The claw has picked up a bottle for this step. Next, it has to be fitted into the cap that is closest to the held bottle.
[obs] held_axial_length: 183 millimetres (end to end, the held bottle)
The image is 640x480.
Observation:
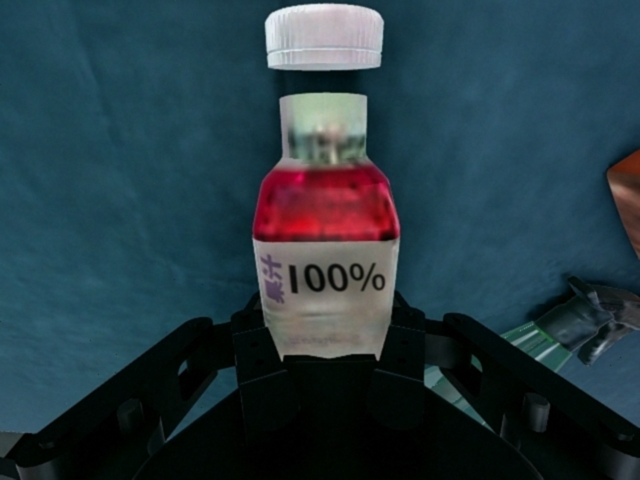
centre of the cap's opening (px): (324, 66)
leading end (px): (323, 98)
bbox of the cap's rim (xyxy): [274, 62, 373, 69]
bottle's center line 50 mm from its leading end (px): (324, 220)
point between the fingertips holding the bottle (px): (325, 298)
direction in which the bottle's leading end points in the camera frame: [-0.02, -0.91, -0.42]
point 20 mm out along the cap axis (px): (323, 127)
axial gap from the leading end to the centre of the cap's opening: 9.8 mm
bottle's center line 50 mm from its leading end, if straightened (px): (322, 215)
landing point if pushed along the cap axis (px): (323, 67)
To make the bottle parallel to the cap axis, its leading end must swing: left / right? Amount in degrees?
right, 1°
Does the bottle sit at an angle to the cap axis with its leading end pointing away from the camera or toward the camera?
away
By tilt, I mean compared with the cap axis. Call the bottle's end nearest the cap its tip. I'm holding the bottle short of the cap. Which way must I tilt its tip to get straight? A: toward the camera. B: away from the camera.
A
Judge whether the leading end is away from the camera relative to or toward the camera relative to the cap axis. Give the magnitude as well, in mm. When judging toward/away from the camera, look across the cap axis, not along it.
Unclear from this view: probably between 12.0 mm toward and 11.0 mm away. A closer look or another angle would help.
